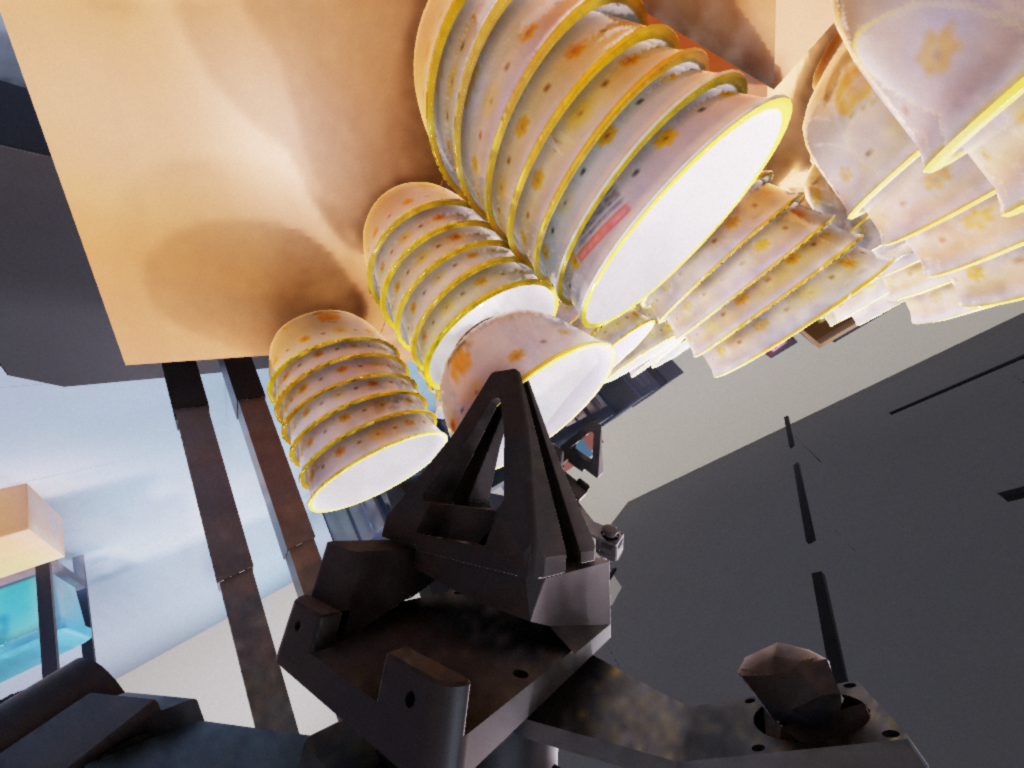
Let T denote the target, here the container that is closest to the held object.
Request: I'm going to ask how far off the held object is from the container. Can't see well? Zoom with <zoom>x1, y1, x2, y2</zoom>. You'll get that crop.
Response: <zoom>350, 160, 650, 460</zoom>
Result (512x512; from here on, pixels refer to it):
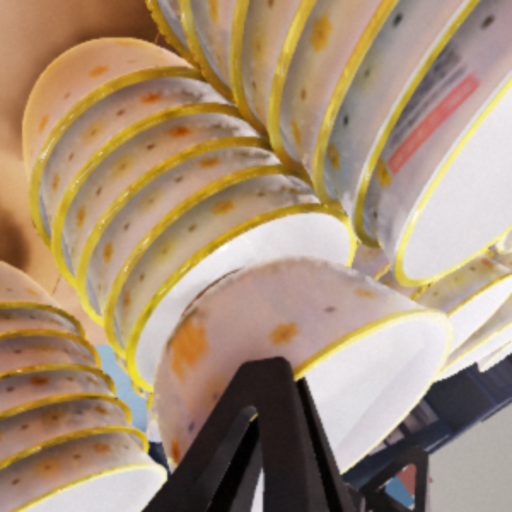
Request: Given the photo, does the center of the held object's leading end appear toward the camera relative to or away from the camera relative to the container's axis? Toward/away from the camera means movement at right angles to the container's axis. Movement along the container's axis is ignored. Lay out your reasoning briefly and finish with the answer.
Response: Leading end at (234, 321), container at (250, 312)
Gap along the axis ≈ 6.4 mm
Pushed straight in, it lands at (226, 310)
Its miss has a component of 15.2 px toward the camera
Scale that way ≈ 1.02 px/mm
Offset = 15.2 / 1.02 = 14.9 mm
Answer: toward
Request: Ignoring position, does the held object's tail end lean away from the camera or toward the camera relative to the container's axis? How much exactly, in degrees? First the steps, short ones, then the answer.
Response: If it were straight, the held object would be seen about 64° from end-on
It's seen about 56° from end-on
Its tail end leans 64 - 56 = 8° toward the camera, so its leading end points away from the camera
Answer: toward, 8°
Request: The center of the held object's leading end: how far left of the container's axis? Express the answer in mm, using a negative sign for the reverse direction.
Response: +7.9
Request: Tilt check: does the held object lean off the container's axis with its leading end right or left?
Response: left
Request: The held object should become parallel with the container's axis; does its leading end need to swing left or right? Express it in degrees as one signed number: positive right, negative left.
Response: +4
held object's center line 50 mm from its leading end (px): (303, 406)
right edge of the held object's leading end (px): (290, 277)
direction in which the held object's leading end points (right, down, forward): [-0.56, -0.71, 0.43]
